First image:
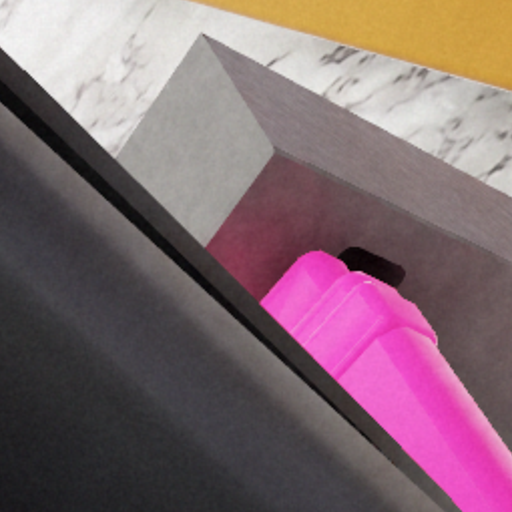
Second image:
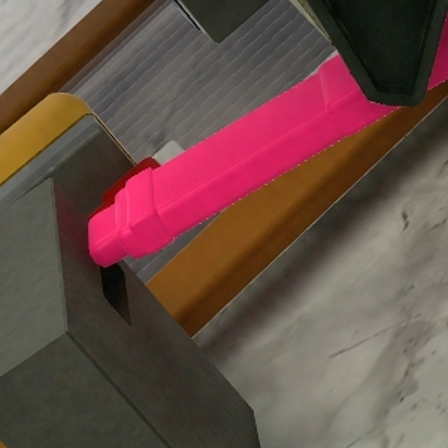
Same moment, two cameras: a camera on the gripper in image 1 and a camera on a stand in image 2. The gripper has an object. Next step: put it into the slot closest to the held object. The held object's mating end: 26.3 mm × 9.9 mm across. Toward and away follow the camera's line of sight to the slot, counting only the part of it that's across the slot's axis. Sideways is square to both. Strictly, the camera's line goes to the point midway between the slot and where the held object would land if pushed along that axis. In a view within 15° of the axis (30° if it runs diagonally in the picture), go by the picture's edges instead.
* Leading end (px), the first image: [276, 302]
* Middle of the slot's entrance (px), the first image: [315, 337]
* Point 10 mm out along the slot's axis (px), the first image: [344, 389]
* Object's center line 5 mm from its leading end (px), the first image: [292, 329]
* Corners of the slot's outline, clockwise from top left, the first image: [348, 242], [411, 270], [286, 424], [222, 404]
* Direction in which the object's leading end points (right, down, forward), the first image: [-0.40, -0.63, 0.66]
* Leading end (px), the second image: [92, 246]
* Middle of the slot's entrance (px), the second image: [114, 283]
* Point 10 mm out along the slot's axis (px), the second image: [148, 259]
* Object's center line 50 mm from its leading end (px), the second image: [276, 137]
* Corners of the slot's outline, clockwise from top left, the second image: [96, 239], [124, 271], [132, 328], [103, 296]
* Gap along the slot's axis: 0.0011 m
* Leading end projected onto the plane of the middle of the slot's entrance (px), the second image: [88, 248]
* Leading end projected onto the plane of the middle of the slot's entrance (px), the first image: [273, 297]
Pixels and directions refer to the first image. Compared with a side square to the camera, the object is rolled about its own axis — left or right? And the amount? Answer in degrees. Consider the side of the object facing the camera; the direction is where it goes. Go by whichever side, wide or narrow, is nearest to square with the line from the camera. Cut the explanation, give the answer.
Left, 25.1°
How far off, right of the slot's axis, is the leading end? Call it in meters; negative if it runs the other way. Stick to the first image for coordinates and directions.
-0.0021
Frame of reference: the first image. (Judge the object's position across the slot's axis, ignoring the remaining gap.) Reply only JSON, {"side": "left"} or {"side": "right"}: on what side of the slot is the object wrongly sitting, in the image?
{"side": "left"}
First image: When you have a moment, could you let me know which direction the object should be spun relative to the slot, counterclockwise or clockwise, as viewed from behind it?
Counterclockwise
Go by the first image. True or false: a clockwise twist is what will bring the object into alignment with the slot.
False
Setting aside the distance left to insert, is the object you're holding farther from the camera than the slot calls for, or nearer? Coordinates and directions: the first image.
Nearer
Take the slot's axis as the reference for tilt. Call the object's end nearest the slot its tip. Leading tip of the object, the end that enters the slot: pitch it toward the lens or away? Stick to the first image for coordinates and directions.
Away
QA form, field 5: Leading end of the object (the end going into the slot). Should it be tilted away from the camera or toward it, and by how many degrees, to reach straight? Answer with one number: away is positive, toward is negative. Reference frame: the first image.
3.5°
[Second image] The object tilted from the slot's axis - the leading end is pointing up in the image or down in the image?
Up
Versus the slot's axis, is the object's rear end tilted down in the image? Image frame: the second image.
Yes
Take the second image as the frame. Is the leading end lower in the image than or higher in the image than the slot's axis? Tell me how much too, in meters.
Higher, 0.0099 m
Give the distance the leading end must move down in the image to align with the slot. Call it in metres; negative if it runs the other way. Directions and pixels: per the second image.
+0.0099
